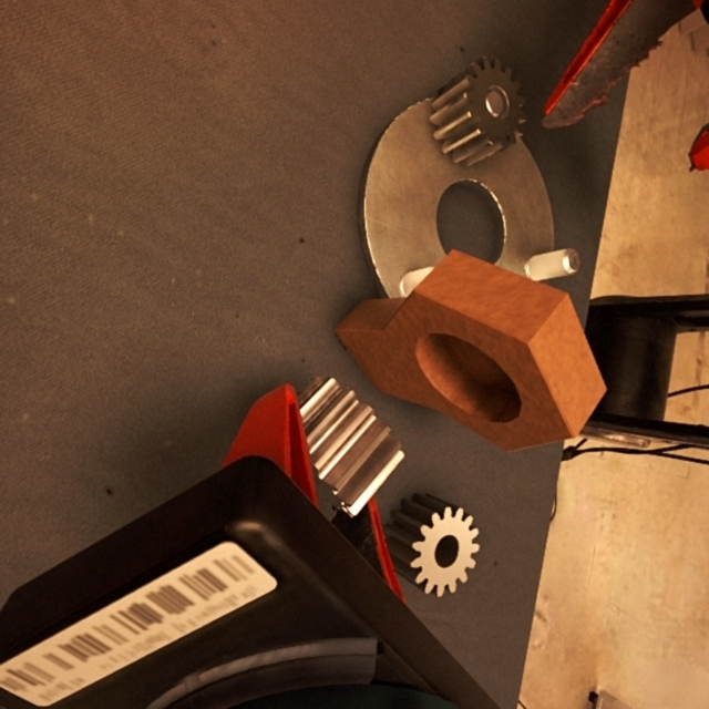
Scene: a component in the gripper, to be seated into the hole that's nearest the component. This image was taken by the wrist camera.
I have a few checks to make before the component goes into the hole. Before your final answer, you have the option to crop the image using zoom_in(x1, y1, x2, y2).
zoom_in(290, 230, 650, 590)
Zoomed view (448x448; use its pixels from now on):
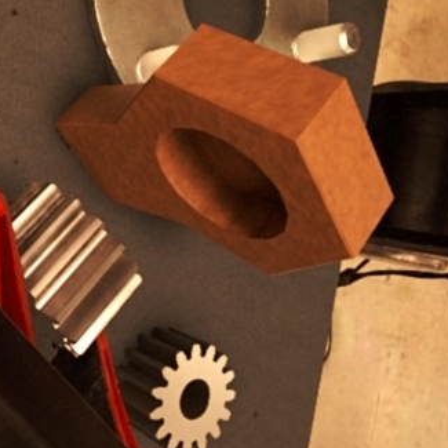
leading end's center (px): [82, 233]
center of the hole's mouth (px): [217, 185]
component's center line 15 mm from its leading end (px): [46, 272]
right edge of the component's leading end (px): [139, 284]
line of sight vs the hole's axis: 61.4°
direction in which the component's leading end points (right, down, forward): [0.65, -0.66, 0.37]
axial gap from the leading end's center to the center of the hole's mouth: 34.5 mm
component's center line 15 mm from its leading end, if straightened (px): [46, 272]
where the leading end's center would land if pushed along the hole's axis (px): [155, 152]
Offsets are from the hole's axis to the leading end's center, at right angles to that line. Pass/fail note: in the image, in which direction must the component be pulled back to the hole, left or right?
Right
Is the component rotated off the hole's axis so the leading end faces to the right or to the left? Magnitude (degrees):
0.1° left
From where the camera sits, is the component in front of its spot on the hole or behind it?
behind
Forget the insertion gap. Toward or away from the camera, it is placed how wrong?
Too far away from the camera
